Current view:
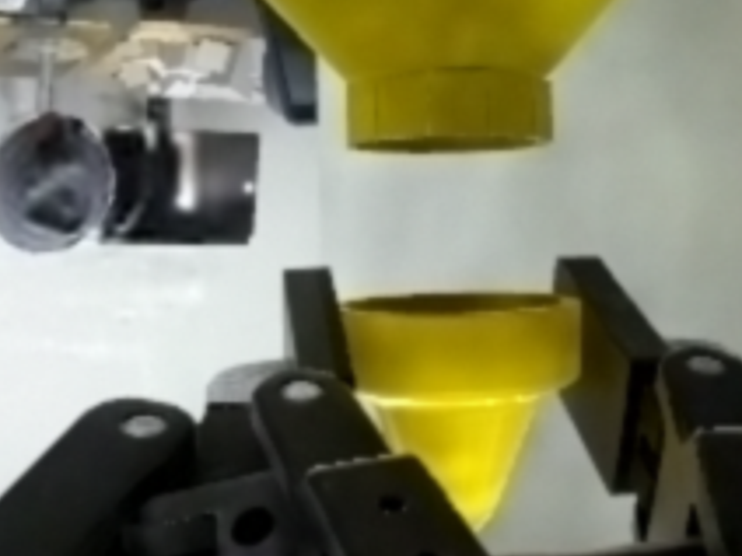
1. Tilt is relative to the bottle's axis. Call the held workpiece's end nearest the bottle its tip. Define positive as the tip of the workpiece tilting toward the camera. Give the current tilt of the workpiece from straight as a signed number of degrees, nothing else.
2
